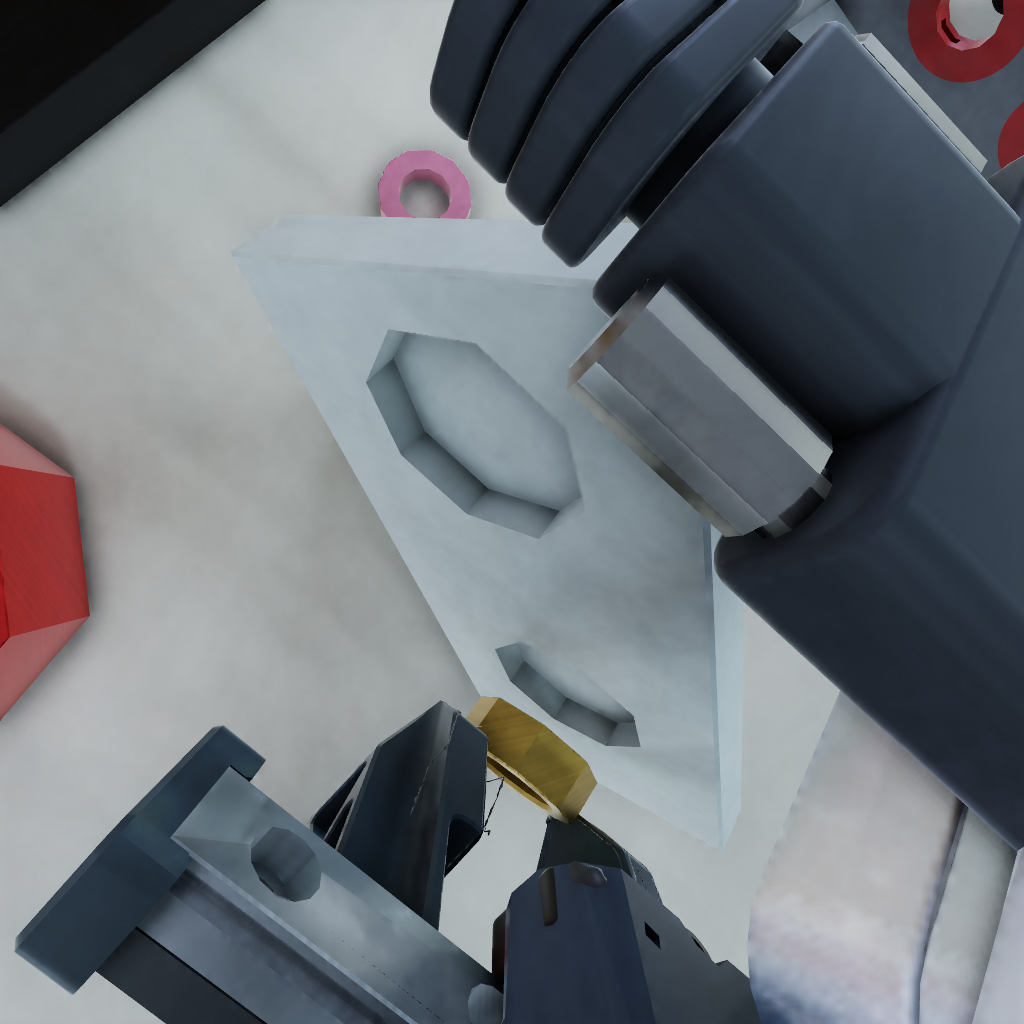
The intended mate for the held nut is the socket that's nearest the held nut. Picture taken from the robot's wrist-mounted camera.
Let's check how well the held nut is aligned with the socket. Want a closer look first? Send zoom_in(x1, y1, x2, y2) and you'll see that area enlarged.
zoom_in(460, 570, 710, 820)
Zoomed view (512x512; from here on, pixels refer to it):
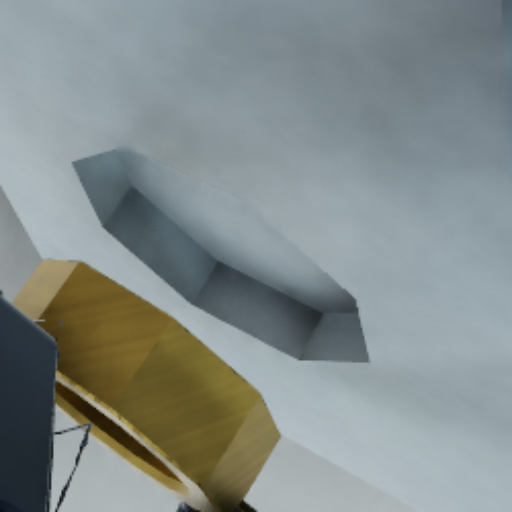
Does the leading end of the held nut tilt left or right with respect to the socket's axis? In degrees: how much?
Right, 2°
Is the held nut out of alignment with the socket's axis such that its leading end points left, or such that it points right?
Right
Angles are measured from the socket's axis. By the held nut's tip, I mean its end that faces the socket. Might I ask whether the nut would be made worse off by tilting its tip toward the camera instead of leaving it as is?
Yes
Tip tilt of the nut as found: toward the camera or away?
As found, the tip is tilted 5° toward the camera.
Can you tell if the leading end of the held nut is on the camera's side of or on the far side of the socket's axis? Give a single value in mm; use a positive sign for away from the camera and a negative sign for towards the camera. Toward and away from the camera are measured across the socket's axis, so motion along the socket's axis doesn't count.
4.5
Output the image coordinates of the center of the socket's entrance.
[216, 259]
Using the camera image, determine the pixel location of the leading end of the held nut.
[160, 342]
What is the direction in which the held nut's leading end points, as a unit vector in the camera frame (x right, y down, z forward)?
[0.58, -0.71, 0.41]
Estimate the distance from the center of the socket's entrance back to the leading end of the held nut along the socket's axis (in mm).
9.0 mm
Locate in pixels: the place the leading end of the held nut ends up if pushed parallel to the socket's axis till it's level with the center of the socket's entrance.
[206, 269]
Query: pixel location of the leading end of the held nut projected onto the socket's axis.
[169, 334]
